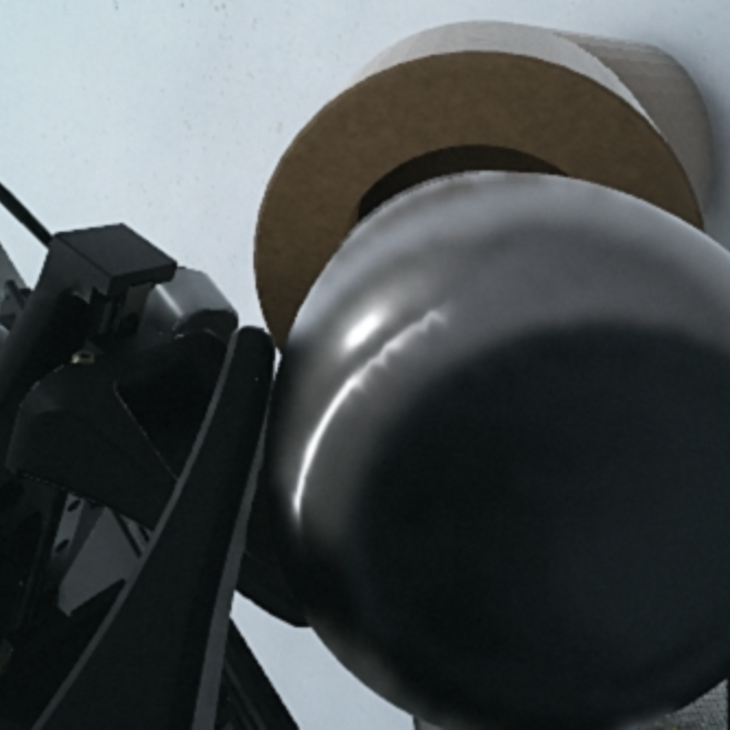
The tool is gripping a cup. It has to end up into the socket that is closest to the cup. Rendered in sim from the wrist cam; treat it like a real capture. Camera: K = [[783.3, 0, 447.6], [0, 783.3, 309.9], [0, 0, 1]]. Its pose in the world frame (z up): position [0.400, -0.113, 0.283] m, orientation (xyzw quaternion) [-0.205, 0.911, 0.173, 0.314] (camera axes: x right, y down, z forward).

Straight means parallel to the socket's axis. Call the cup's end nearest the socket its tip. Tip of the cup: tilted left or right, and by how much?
Left by 9°
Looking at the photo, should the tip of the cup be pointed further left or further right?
It should be pointed further right.
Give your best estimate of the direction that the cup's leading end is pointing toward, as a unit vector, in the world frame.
[0.67, 0.25, -0.70]
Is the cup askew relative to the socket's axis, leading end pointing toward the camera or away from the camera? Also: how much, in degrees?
13° away
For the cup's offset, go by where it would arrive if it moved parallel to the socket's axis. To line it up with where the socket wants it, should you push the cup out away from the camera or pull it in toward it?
Push out
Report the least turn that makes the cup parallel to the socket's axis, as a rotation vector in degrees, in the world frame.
[-12, 6, -9]
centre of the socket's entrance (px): [476, 286]
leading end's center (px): [483, 347]
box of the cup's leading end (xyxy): [305, 170, 653, 507]
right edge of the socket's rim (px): [620, 294]
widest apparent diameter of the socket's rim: 287 px
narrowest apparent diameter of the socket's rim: 260 px
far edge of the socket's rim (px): [469, 406]
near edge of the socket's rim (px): [484, 144]
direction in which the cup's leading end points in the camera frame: [-0.10, -0.24, 0.97]
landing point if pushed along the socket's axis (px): [487, 251]
